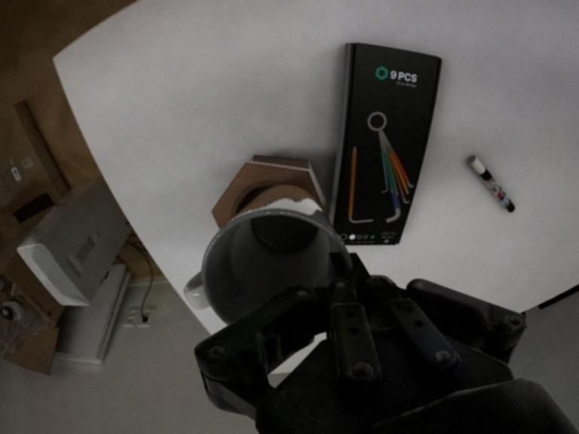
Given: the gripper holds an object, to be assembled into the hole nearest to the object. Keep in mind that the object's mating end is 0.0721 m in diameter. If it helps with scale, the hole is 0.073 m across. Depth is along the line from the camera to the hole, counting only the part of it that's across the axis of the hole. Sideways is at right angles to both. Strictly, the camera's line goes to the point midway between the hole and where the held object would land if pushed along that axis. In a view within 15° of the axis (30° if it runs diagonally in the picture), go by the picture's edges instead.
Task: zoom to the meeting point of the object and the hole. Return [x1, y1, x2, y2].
[190, 130, 350, 290]
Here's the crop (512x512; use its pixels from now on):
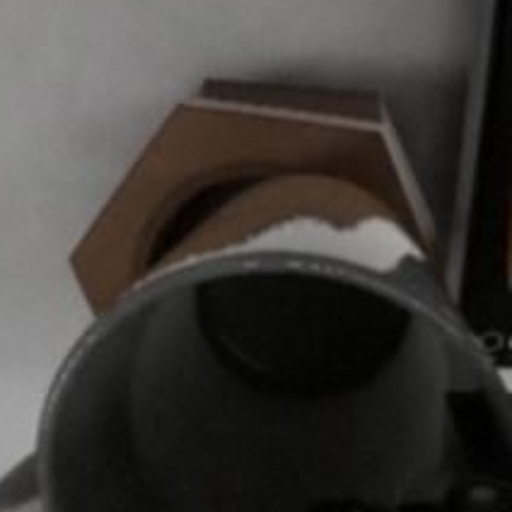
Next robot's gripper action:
Swing the object's back end 4° to the left, pivoting on its leading end. Move the object 14 mm to the left and 12 mm away from the viewer. Then push it straight in.
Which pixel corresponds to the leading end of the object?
(305, 289)
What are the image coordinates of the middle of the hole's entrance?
(256, 289)
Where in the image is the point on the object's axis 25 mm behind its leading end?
(301, 314)
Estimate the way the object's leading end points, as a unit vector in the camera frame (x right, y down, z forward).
[0.02, -0.26, 0.96]
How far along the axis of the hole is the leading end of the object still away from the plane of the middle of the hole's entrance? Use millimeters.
Hard to tell from this far: about 0 to 28 mm. A closer look would settle it.
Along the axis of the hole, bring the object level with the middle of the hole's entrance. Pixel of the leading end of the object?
(309, 277)
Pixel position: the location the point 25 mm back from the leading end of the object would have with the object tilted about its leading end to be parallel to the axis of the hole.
(295, 312)
